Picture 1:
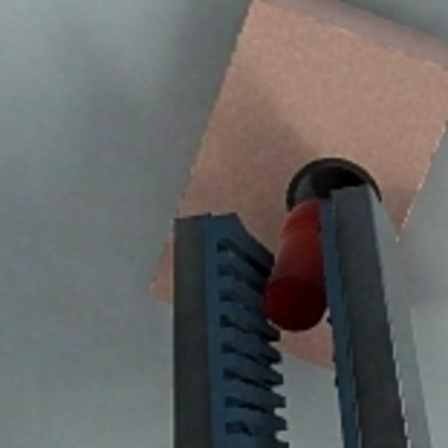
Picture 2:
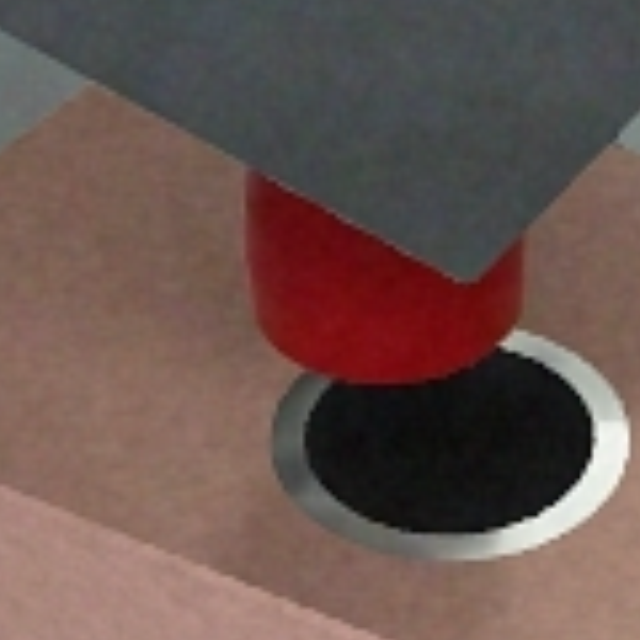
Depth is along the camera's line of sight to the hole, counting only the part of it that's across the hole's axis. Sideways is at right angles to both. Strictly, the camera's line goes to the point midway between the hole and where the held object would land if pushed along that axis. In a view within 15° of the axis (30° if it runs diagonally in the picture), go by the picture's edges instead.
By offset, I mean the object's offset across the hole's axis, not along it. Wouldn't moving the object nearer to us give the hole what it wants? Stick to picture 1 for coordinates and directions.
Yes
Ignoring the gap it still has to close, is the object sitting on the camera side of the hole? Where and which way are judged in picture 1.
No
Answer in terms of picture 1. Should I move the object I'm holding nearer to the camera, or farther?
I should move it nearer.
